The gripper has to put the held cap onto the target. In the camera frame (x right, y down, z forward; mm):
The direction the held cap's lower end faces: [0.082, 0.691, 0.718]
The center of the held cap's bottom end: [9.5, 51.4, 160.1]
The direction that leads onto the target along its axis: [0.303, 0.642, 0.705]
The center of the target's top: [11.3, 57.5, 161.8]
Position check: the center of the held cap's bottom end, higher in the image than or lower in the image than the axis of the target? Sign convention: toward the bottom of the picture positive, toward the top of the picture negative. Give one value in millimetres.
-3.4
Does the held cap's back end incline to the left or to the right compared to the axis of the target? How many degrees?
13° right
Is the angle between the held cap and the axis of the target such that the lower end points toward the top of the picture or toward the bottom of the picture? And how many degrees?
2° down
